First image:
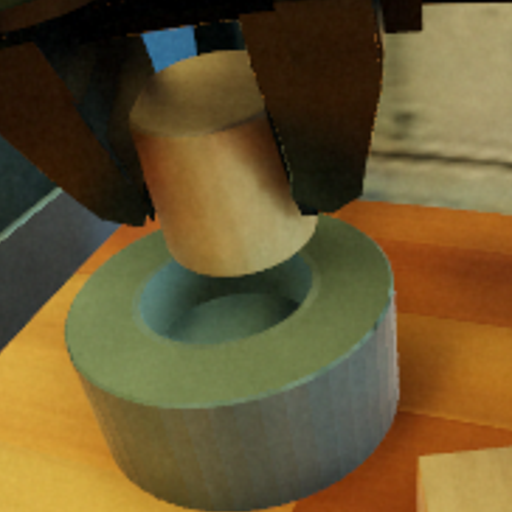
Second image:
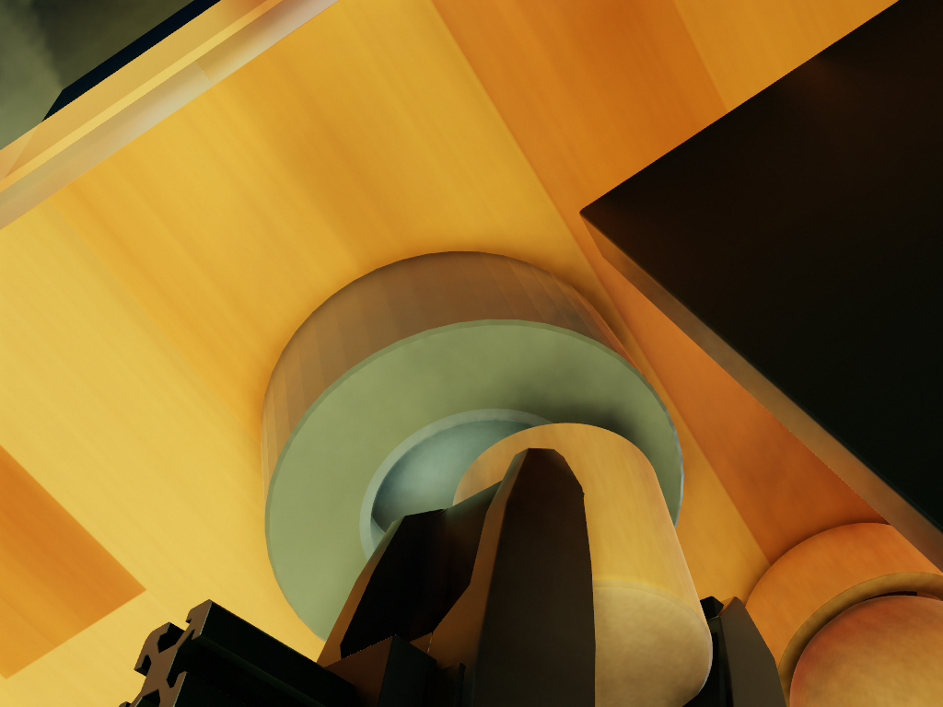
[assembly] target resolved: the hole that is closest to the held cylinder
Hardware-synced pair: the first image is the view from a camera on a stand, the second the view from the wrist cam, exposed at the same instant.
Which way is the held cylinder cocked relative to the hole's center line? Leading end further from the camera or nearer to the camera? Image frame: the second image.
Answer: nearer
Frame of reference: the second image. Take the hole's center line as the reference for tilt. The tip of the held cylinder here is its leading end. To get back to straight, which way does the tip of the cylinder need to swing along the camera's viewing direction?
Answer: Away from the camera
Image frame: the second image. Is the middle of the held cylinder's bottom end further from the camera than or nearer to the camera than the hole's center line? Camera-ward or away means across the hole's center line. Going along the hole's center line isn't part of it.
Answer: nearer
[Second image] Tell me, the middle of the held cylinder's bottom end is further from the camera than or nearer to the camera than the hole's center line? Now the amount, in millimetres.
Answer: nearer, 2.0 mm
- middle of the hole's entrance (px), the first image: [224, 288]
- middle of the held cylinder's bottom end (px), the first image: [241, 224]
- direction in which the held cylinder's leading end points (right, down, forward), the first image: [0.13, 0.60, 0.79]
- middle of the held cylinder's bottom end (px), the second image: [556, 507]
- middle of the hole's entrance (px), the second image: [481, 516]
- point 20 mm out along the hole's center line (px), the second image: [512, 603]
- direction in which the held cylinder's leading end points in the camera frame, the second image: [-0.08, -0.53, 0.84]
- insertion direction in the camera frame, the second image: [-0.19, -0.42, 0.89]
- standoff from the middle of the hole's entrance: 7.5 mm
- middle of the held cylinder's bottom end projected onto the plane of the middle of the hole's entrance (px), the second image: [542, 478]
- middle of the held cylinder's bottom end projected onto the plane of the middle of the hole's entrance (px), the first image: [247, 257]
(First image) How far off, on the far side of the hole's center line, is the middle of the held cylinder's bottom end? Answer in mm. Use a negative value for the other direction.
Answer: 8.8
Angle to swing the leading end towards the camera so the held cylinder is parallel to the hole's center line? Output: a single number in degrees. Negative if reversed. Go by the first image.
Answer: 9
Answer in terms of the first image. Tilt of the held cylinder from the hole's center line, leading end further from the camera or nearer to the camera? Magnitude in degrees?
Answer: further, 9°
